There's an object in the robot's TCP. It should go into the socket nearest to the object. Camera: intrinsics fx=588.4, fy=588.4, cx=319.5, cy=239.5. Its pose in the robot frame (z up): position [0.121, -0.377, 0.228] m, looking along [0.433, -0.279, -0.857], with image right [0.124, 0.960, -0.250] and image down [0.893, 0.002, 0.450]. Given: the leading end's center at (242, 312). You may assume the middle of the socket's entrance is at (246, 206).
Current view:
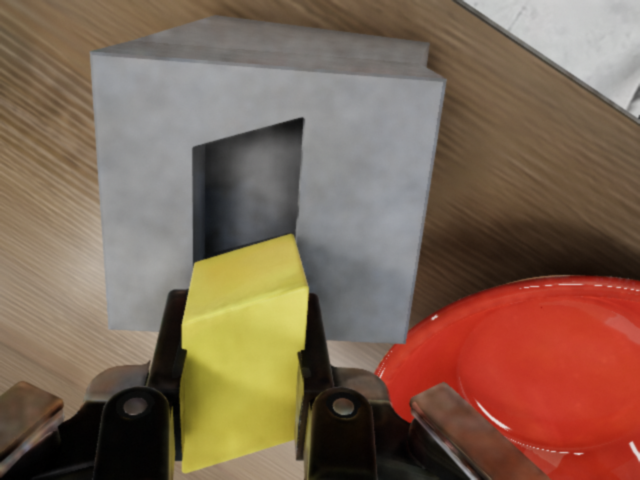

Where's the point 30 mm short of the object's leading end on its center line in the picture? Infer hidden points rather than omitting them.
(240, 367)
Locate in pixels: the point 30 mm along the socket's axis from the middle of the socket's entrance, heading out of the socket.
(234, 251)
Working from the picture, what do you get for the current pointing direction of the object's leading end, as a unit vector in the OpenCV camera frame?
[-0.11, -0.32, 0.94]
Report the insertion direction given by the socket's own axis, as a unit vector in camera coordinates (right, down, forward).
[-0.03, -0.38, 0.92]
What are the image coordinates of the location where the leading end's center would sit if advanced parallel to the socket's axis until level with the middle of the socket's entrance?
(243, 307)
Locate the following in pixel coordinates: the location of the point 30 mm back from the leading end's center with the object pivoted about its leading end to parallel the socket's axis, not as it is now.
(230, 375)
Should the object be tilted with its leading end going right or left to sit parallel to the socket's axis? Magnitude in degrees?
right, 4°
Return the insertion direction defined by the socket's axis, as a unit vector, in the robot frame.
[0.05, -0.29, -0.96]
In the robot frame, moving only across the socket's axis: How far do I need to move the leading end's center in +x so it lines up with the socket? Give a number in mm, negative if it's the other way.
-30.1
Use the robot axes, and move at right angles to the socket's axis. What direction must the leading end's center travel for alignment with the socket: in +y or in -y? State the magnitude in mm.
+y, 5.4 mm
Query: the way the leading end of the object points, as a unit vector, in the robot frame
[0.11, -0.37, -0.92]
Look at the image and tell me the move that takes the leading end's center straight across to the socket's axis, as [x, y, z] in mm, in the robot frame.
[-30.1, 5.4, -3.4]
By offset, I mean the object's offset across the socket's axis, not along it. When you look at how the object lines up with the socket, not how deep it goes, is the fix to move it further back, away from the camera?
No
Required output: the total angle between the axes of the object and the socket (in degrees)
6°
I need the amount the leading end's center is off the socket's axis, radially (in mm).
30.8 mm
